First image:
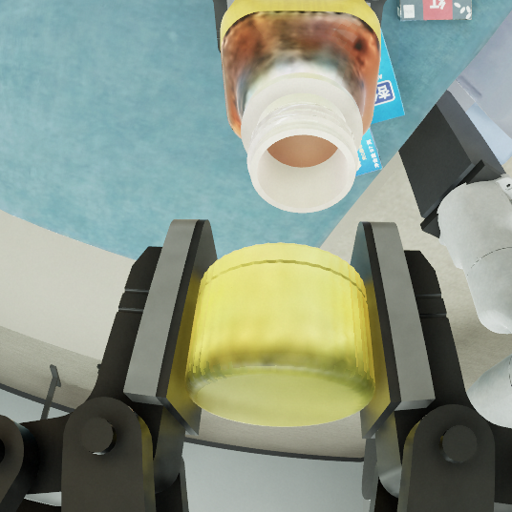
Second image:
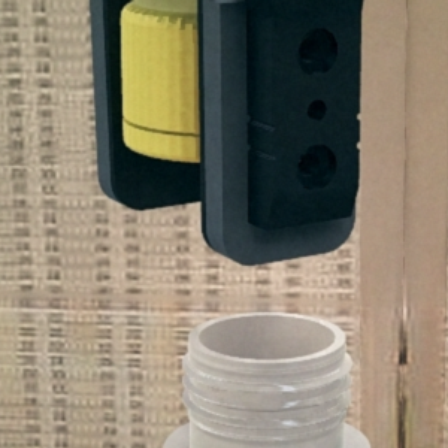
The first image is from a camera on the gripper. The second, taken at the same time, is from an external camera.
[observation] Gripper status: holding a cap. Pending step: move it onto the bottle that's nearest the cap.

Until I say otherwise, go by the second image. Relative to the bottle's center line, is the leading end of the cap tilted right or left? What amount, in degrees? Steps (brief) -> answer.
Leading end at (225, 141)
10 mm back along its center line: (224, 77)
If it were straight, that would be at (224, 77)
The difference has a component of 0.4 px left
At about 6.62 px/mm, that's 0.4 / 6.62 = 0.1 mm
Its tail end leans asin(0.1 / 10) = 1° that way, so its leading end points right
Answer: 1° right

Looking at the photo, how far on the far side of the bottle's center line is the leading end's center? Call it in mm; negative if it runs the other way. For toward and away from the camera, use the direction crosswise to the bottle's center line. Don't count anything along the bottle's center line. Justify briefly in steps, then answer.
The second image: leading end at (225, 141), bottle at (267, 336)
The first image: leading end at (282, 296), bottle at (303, 174)
Let g be the gap along the axis, d the offset away from the second image's camera, and s the offset to the right in the second image
s ≈ -6.4 mm
In the second image it looks 29.7 mm out along the axis: 0.95 g + 0.32 d = 29.7
In the first image it looks -4.2 mm across the axis (right is positive): -0.85 d + 0.52 s = -4.2
Solving: g = 30.9 mm, d = 1.0 mm
Answer: 1.0
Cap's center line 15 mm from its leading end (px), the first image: (280, 369)
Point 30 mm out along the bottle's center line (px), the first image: (304, 275)
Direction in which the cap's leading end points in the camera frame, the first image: [0.01, -0.75, 0.66]
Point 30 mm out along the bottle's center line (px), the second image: (266, 149)
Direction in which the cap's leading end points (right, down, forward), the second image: [0.01, 0.96, 0.29]
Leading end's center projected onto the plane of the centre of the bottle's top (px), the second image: (226, 334)
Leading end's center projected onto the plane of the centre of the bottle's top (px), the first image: (286, 190)
